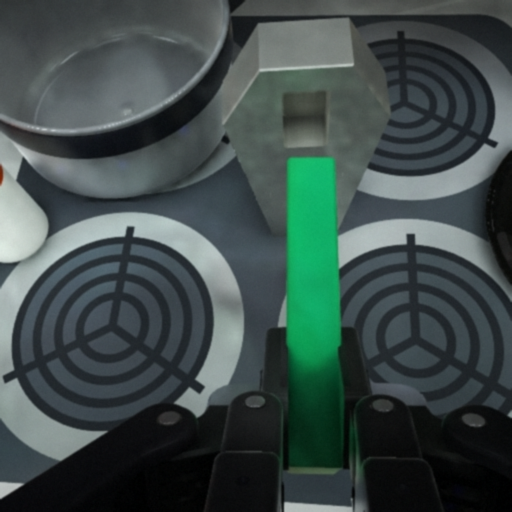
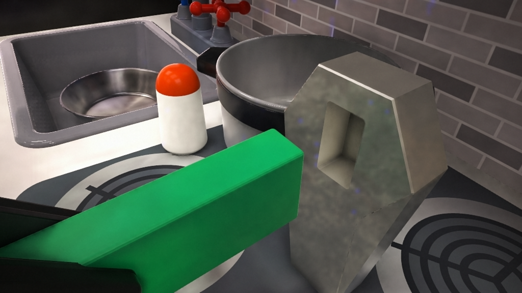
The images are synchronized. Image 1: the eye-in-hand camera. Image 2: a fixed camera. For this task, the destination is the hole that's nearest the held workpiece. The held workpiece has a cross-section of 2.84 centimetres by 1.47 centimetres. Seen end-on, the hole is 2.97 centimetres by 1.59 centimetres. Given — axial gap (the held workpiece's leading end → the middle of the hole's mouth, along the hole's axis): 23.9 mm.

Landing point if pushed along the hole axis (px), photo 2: [338, 147]
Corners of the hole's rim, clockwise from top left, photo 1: [281, 92], [331, 89], [327, 145], [284, 148]
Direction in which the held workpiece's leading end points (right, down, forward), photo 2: [0.81, -0.37, 0.46]

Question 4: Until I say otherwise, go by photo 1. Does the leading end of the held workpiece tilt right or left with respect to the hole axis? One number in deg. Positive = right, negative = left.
2
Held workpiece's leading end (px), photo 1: [309, 179]
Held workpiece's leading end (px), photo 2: [286, 173]
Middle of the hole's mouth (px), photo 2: [338, 146]
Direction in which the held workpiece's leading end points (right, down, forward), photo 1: [0.02, -0.92, 0.39]
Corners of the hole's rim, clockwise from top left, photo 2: [327, 99], [366, 120], [348, 190], [316, 167]
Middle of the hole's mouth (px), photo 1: [306, 120]
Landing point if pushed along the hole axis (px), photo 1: [305, 121]

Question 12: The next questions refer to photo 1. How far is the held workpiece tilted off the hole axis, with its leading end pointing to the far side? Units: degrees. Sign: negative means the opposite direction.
-3

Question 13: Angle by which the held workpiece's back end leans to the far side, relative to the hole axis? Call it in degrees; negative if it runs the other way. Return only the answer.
3
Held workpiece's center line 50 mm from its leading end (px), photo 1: [311, 327]
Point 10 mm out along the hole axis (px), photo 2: [318, 157]

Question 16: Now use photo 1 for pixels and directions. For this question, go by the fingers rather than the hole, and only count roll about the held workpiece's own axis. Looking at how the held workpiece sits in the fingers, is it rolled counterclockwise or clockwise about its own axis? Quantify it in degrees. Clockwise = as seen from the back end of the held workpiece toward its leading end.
Clockwise, 2°
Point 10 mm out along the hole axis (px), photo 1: [307, 144]
